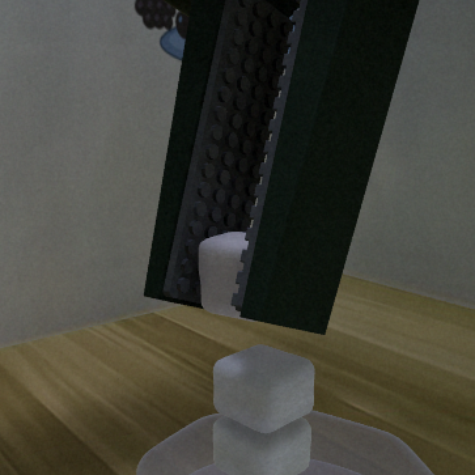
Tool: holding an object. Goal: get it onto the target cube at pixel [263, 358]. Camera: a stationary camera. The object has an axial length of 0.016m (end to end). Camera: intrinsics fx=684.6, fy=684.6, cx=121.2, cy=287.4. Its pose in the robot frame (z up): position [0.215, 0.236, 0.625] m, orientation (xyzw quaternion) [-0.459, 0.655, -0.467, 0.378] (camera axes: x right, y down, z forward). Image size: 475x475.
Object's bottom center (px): (245, 312)
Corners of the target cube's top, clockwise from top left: (211, 358), (261, 339), (315, 357), (265, 379)
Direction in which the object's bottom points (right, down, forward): [0.09, 0.96, 0.27]
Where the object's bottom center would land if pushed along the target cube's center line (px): (246, 348)
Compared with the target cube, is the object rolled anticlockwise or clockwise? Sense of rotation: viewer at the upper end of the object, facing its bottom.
Anticlockwise
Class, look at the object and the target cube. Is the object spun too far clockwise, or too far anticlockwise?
anticlockwise
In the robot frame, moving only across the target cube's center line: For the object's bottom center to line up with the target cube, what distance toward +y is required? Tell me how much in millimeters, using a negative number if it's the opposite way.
-0.7
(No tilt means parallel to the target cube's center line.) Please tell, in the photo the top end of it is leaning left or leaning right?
left
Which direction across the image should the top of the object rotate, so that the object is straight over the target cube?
Right
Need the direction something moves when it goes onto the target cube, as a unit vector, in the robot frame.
[0.00, 0.00, -1.00]
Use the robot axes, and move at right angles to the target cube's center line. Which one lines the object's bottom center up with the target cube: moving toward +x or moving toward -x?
-x
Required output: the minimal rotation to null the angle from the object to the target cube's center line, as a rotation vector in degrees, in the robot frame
[1, -1, 0]
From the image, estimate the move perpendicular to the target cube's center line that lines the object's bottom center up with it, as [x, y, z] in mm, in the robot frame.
[-6.3, -0.7, 0.0]
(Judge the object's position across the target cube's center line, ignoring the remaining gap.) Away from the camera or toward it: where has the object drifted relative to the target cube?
Away from it
